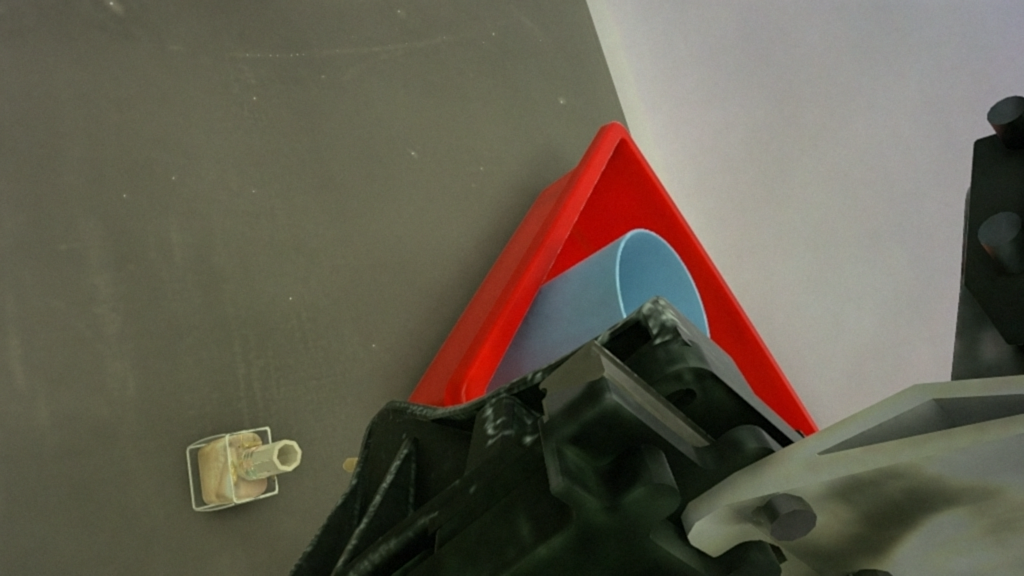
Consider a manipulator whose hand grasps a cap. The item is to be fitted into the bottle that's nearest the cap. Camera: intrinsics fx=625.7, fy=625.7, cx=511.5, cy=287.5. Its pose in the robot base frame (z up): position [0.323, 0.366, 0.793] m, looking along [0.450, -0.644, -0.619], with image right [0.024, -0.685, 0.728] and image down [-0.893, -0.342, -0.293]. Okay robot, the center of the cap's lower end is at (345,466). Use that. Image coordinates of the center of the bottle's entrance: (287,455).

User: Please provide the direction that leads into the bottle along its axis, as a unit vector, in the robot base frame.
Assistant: [0.00, 0.00, -1.00]

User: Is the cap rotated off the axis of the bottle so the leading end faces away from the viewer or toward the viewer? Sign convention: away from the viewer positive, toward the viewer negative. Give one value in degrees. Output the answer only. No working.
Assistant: 6

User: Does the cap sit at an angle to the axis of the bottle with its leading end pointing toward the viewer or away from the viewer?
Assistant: away

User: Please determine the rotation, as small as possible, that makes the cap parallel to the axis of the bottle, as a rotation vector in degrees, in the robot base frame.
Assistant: [6, 2, 0]

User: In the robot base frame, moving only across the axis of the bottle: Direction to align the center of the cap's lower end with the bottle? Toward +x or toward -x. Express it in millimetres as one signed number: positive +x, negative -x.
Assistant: 5.0

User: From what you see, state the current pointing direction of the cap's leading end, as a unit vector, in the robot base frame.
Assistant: [0.03, -0.11, -0.99]

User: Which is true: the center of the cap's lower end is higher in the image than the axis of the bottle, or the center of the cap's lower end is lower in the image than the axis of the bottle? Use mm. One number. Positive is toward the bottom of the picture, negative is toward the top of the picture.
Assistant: 8.1

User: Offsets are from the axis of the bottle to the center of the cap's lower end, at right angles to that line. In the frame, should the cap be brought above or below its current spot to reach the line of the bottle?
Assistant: Above

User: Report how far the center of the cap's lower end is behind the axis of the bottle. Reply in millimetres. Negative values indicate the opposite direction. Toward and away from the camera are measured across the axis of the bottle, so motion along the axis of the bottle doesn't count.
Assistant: 7.3

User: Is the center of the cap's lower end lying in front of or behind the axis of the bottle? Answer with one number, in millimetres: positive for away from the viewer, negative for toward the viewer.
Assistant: 7.3

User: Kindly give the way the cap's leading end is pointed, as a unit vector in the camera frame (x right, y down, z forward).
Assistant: [-0.65, 0.30, 0.70]

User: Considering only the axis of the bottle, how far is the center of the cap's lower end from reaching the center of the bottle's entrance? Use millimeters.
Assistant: 23.7 mm

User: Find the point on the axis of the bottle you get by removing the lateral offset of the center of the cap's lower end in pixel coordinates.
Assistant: (323,446)

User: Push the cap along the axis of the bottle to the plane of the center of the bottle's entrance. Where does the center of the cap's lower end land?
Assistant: (309,473)

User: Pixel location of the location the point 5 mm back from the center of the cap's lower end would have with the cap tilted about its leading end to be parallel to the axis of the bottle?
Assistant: (353,464)
